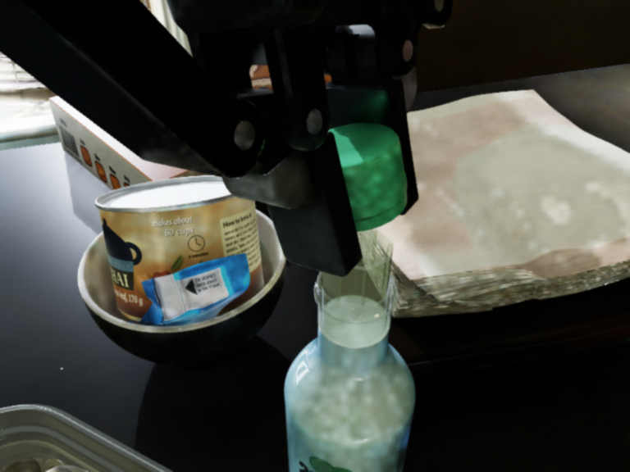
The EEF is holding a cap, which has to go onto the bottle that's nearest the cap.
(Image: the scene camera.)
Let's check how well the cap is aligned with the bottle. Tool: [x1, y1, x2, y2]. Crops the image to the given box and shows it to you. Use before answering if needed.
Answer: [260, 100, 490, 330]
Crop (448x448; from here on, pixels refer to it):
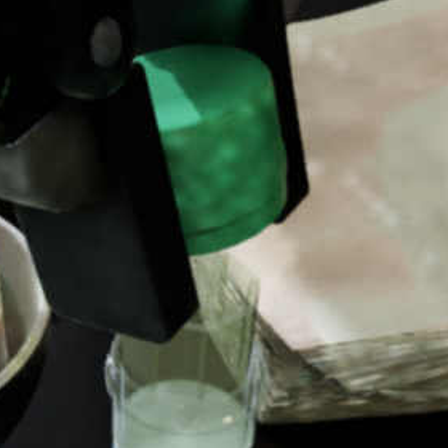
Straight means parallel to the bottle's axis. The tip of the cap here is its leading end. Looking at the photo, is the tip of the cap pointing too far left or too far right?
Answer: It's pointing too far right.
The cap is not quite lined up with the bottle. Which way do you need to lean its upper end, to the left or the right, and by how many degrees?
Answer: To the right, 12°
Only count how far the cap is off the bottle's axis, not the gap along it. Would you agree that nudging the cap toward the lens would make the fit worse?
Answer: Yes
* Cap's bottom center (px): [195, 204]
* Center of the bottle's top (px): [191, 285]
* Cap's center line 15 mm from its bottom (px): [176, 108]
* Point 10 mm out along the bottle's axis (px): [195, 231]
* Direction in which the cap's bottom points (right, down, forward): [0.21, 0.80, 0.57]
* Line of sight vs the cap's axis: 58°
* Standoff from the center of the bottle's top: 16.3 mm
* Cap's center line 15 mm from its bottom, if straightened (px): [201, 108]
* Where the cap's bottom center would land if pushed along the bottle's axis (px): [190, 294]
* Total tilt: 12°
